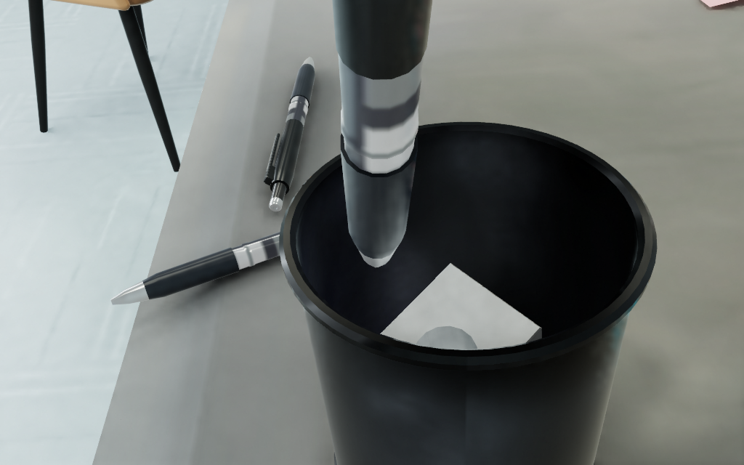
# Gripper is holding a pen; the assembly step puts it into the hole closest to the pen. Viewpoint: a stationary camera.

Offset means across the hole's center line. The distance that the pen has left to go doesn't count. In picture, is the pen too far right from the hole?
No
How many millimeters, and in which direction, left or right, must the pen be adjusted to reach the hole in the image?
8.4 mm, right
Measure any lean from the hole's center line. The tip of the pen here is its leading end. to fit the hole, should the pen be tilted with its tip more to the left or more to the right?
right
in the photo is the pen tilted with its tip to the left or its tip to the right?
left
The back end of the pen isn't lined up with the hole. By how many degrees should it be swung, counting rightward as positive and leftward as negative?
-7°
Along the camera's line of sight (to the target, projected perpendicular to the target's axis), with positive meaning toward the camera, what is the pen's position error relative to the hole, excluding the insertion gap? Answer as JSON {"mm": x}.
{"mm": -4.7}
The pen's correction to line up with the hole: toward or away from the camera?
Toward
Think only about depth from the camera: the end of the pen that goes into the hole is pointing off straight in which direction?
Away from the camera
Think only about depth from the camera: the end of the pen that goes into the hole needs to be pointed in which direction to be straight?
Toward the camera
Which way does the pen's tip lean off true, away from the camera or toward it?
Away
